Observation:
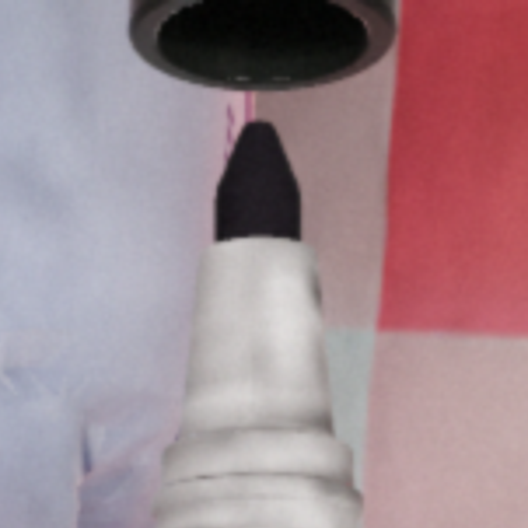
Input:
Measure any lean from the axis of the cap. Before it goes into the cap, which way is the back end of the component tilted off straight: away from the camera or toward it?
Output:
The back end is tilted 2.3° away from the camera.
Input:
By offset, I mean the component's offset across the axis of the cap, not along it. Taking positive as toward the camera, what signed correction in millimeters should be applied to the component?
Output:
-4.6 mm
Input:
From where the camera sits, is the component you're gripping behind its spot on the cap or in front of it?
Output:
In front
